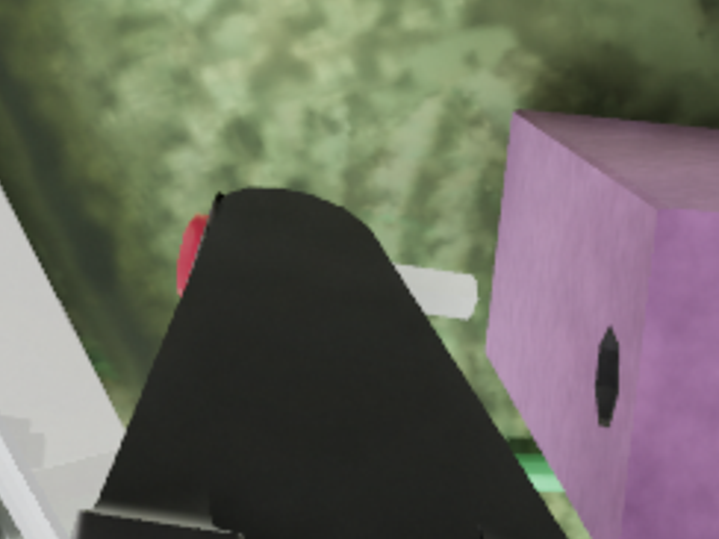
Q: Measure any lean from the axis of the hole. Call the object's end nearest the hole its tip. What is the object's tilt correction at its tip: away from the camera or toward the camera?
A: The tip needs 12° toward the camera.

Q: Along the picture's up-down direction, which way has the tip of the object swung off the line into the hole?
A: Downward

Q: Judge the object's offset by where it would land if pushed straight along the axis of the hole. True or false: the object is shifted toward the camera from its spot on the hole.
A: True

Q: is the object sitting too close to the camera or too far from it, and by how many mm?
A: too close to the camera, 2.3 mm

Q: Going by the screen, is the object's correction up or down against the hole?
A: The correction is down on the screen.

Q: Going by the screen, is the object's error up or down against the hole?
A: The error is up on the screen.
